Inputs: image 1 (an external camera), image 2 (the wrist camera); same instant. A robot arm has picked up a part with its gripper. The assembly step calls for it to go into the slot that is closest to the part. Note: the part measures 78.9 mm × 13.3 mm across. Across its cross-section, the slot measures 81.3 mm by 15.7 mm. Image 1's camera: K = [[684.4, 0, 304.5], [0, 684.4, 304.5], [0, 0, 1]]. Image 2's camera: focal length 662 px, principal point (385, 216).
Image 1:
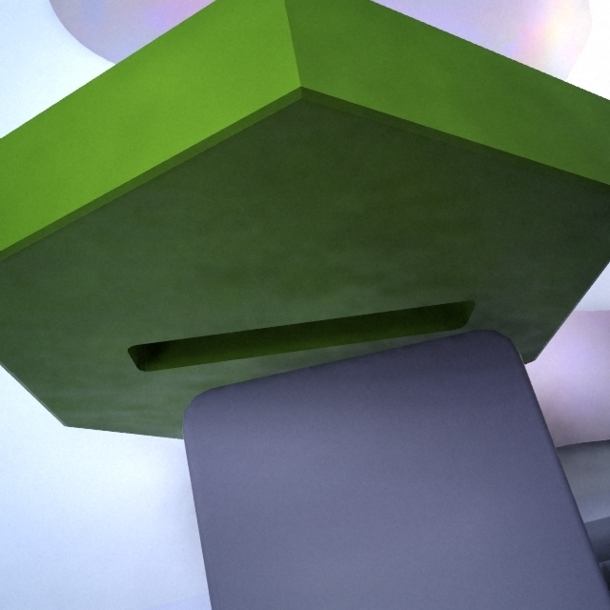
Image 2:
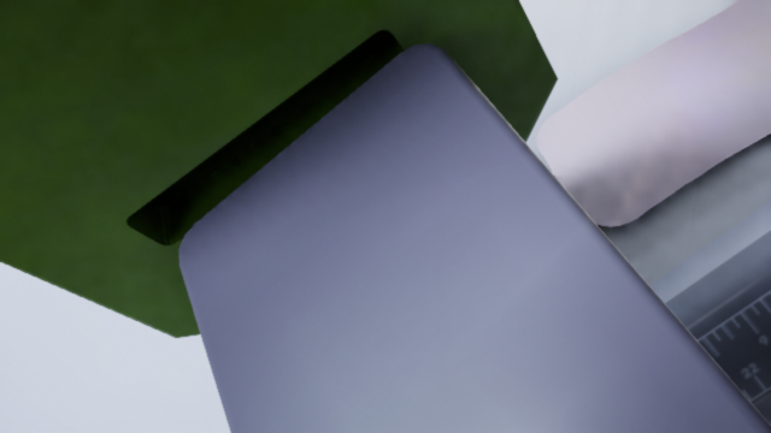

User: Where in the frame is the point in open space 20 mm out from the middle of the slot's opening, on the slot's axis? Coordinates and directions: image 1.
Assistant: (317, 417)
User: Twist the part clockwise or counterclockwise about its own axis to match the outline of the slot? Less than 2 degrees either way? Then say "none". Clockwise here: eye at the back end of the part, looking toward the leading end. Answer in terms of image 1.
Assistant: none
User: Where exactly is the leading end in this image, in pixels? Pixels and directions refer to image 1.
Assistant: (344, 364)
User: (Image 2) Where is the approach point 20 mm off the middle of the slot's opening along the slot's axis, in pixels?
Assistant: (284, 202)
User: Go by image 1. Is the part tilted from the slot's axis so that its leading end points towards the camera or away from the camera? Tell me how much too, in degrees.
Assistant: 5 degrees towards
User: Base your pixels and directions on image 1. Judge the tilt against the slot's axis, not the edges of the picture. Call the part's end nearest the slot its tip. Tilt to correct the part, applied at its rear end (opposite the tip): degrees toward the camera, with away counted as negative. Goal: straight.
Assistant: 5°
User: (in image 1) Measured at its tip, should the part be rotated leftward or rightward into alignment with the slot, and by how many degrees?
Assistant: Rightward, 4°
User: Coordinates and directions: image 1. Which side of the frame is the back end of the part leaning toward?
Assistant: Right
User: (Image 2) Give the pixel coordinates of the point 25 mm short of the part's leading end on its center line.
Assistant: (346, 223)
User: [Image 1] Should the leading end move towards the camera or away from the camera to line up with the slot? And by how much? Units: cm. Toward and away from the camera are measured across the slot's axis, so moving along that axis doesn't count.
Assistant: 0.3 cm towards
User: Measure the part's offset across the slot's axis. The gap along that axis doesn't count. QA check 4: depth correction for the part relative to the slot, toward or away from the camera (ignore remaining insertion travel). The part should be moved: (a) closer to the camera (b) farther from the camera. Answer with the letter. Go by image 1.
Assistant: a
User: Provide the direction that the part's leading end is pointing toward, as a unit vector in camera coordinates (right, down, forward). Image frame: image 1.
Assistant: [-0.23, -0.90, 0.38]
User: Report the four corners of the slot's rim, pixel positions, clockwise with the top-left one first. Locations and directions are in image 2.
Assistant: (121, 222), (385, 25), (418, 68), (168, 248)
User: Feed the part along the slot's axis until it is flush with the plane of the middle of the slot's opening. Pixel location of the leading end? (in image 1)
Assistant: (339, 336)
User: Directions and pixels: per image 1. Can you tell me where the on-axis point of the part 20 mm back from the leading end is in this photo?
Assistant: (366, 446)
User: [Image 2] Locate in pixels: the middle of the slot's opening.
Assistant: (267, 146)
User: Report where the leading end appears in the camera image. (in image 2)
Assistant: (306, 151)
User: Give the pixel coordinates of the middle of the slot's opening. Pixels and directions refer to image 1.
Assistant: (304, 337)
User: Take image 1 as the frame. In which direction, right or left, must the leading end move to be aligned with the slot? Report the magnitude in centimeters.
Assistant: 0.8 cm left
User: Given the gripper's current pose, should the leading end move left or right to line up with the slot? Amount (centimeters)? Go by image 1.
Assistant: 0.8 cm left
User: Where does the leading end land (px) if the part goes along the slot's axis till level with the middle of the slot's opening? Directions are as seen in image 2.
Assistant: (299, 131)
